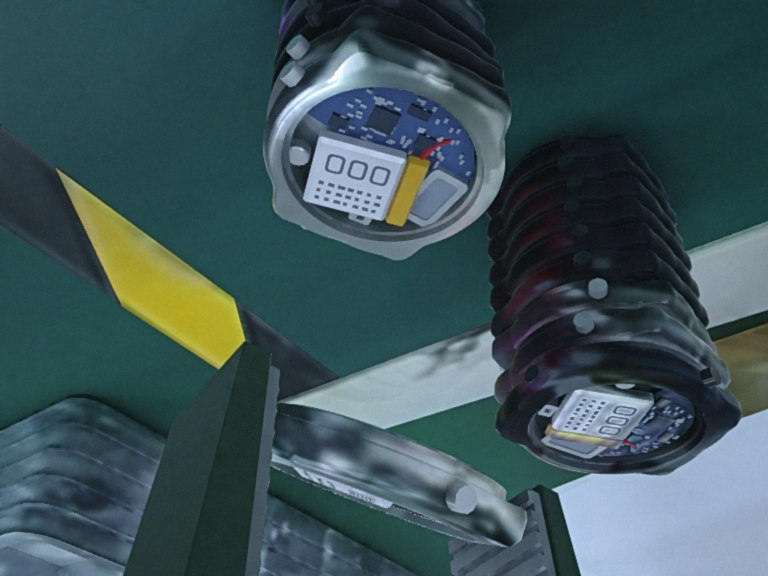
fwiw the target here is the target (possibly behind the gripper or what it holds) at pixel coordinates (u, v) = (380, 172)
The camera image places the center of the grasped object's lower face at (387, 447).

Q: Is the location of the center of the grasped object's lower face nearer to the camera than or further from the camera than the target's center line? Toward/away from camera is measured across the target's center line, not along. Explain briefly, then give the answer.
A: Leading end at (387, 447), target at (380, 172)
Gap along the axis ≈ 43.7 mm
Pushed straight on, it lands at (406, 259)
Its miss has a component of 82.8 px further from the camera
Scale that way ≈ 3.58 px/mm
Offset = 82.8 / 3.58 = 23.1 mm
Answer: Further

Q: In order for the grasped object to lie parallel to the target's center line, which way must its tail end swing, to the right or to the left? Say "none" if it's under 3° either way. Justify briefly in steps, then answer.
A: Leading end at (387, 447)
10 mm back along its center line: (367, 503)
If it were straight, that would be at (382, 501)
The difference has a component of 14.0 px to the left
At about 6.0 px/mm, that's 14.0 / 6.0 = 2.3 mm
Its tail end leans asin(2.3 / 10) = 13° that way, so its leading end points to the right
Answer: Right

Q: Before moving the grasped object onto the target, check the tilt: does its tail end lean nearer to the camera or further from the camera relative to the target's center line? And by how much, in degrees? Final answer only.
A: 21° further

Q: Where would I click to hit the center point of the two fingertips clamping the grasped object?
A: (376, 459)

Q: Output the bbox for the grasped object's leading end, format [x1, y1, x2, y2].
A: [271, 399, 508, 492]

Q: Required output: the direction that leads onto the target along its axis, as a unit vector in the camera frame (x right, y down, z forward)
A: [0.09, -0.77, 0.64]

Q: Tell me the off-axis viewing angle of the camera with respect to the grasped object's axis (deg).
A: 83

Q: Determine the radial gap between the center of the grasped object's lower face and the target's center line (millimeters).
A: 24.2
